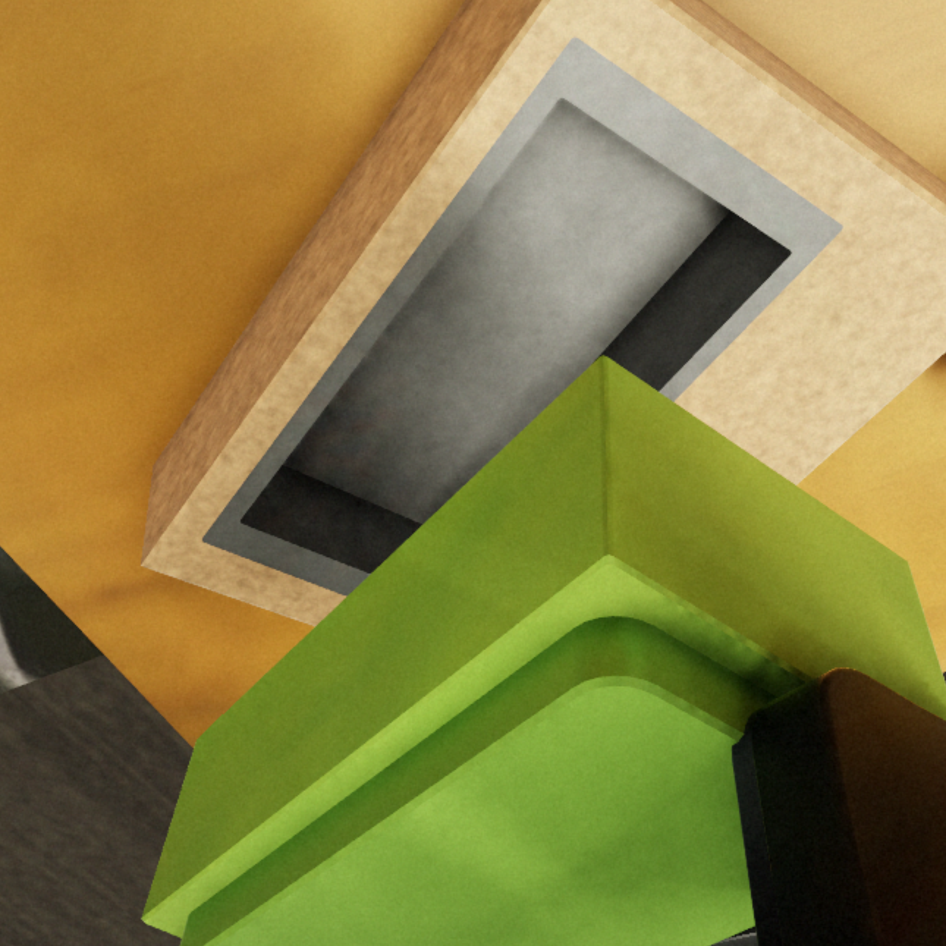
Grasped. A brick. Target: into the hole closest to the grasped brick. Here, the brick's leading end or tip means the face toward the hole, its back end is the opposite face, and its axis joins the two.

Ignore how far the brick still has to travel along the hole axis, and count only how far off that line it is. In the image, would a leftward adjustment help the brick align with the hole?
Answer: No
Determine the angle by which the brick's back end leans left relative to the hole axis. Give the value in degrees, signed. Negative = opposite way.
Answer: 12
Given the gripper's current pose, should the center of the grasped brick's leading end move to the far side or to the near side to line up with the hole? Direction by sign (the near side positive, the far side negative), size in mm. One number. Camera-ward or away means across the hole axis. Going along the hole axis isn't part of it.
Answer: -1
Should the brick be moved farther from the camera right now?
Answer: Yes
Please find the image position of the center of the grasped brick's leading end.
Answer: (503, 662)
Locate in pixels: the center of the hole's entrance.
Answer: (496, 396)
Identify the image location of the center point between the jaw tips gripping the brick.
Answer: (544, 827)
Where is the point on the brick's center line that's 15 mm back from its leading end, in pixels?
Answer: (493, 813)
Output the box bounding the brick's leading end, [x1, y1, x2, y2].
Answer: [194, 354, 914, 854]
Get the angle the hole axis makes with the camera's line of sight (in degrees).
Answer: 39
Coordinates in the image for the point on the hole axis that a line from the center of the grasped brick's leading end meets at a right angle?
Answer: (563, 660)
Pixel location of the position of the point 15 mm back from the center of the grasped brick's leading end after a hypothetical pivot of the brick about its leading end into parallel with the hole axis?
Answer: (533, 812)
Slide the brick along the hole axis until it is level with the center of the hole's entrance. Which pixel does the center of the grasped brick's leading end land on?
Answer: (450, 397)
